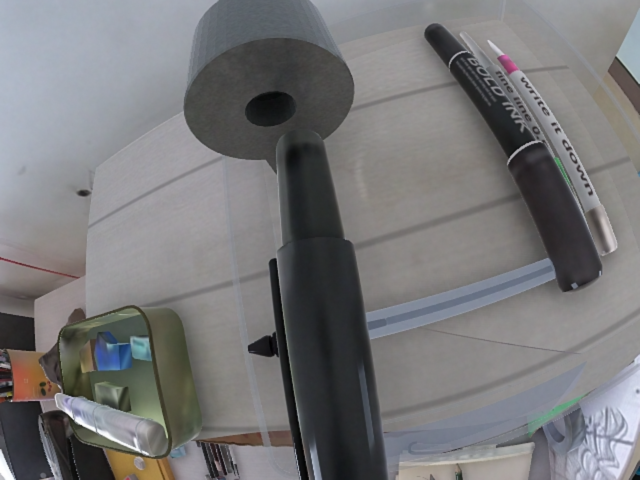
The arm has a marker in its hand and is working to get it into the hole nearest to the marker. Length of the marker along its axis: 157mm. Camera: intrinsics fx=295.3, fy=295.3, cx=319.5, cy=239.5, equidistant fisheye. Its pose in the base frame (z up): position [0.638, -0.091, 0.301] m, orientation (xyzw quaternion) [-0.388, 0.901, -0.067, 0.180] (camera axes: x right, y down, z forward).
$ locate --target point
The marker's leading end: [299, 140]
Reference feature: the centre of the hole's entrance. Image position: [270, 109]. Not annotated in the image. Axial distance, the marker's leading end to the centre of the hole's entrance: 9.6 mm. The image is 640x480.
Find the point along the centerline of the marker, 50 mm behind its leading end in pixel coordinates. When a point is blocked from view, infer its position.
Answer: [326, 333]
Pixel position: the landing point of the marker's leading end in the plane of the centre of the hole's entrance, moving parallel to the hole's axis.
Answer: [293, 115]
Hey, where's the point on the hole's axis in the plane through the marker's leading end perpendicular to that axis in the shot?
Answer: [275, 135]
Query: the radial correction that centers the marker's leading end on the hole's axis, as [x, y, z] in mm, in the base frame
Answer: [2.2, 4.1, 5.5]
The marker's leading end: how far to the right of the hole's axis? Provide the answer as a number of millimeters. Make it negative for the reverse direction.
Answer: 6
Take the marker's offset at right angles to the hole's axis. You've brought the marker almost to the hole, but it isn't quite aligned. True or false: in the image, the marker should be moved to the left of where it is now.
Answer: True
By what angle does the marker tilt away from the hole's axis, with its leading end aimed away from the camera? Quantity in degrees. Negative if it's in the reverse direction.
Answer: 2
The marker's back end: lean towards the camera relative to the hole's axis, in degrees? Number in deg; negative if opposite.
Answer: 2
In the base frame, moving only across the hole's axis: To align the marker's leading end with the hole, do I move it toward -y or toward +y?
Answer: +y
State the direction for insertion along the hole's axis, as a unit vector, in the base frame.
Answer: [0.88, -0.48, 0.00]
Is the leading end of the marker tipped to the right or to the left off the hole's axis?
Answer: Right
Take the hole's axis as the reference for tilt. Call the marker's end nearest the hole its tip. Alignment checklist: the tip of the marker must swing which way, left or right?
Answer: left
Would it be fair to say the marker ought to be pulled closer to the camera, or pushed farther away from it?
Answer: pulled
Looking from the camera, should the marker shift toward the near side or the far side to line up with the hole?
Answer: Near side
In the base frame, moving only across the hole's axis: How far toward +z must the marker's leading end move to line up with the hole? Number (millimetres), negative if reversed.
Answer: 5
